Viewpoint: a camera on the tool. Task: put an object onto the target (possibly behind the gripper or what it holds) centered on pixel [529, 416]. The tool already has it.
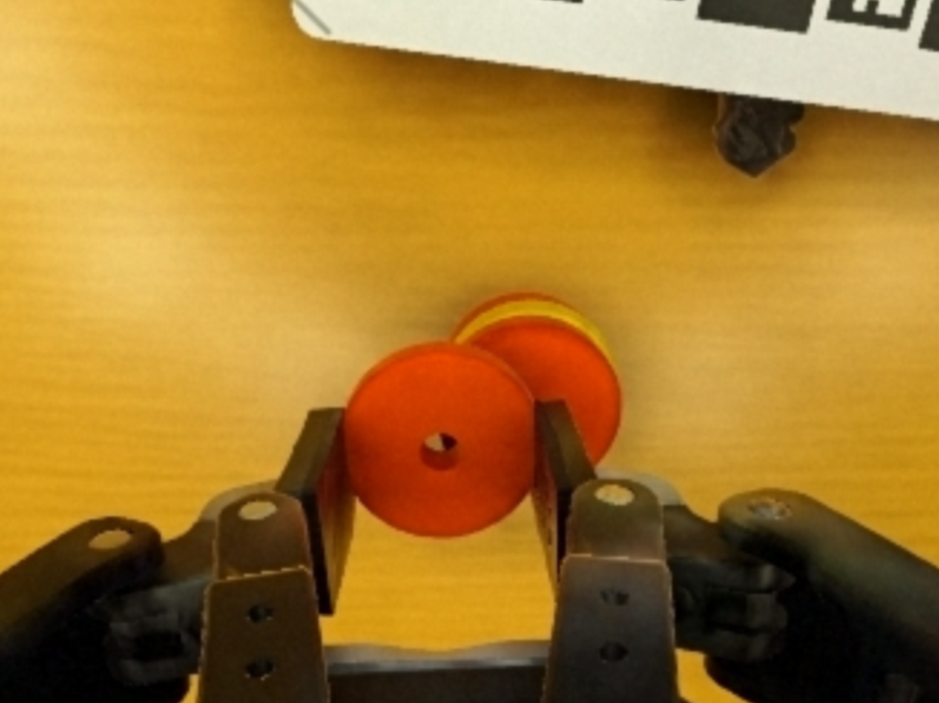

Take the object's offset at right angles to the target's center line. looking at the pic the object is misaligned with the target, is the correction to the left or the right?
to the right
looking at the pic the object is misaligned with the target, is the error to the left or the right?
to the left
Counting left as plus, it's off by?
17.8 mm
